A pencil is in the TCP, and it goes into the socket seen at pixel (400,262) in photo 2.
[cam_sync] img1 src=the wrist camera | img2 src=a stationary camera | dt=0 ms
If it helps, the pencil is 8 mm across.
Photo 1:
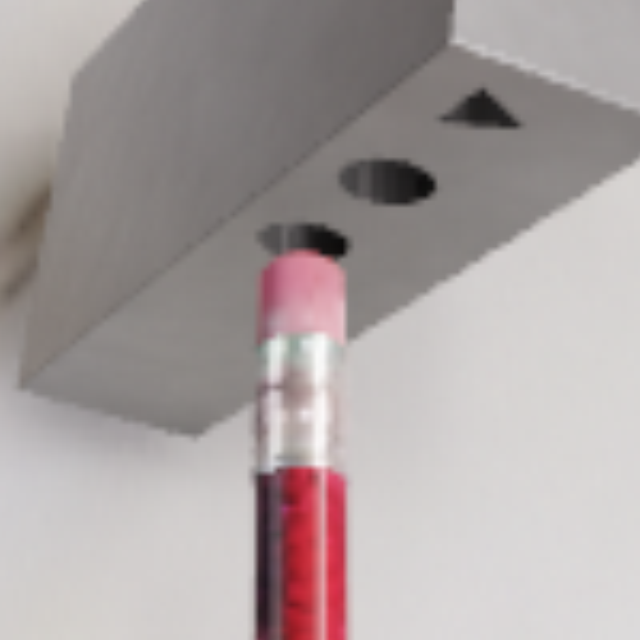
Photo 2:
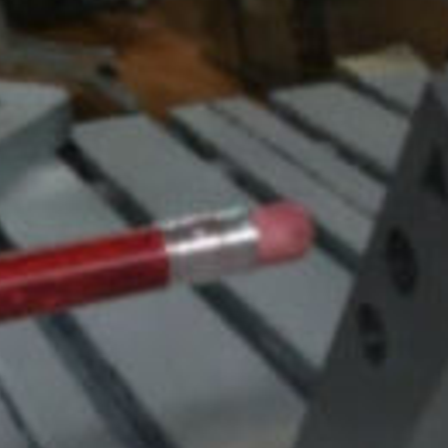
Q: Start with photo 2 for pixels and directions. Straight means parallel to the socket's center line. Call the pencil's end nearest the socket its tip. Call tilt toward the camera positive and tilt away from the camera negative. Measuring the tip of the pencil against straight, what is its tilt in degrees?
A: -6.8°

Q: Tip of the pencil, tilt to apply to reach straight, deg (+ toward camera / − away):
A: 6.8°

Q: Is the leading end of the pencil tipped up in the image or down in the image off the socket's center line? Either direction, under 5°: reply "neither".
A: neither

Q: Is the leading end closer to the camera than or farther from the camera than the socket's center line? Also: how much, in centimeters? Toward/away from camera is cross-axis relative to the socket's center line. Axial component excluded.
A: farther, 0.4 cm

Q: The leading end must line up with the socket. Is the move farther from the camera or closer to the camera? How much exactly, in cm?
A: closer, 0.4 cm
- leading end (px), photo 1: x=301, y=267
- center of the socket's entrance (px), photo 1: x=386, y=182
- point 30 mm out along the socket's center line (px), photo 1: x=352, y=507
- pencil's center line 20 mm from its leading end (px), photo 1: x=301, y=491
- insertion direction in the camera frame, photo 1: [0.11, -0.88, 0.46]
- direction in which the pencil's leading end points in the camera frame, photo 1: [-0.01, -0.86, 0.50]
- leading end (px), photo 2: x=301, y=229
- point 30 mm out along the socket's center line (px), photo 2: x=171, y=310
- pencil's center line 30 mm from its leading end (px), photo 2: x=68, y=275
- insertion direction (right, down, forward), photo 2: [0.90, -0.21, 0.39]
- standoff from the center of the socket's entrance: 1.1 cm
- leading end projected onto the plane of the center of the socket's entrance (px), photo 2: x=378, y=214
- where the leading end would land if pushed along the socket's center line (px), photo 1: x=315, y=154
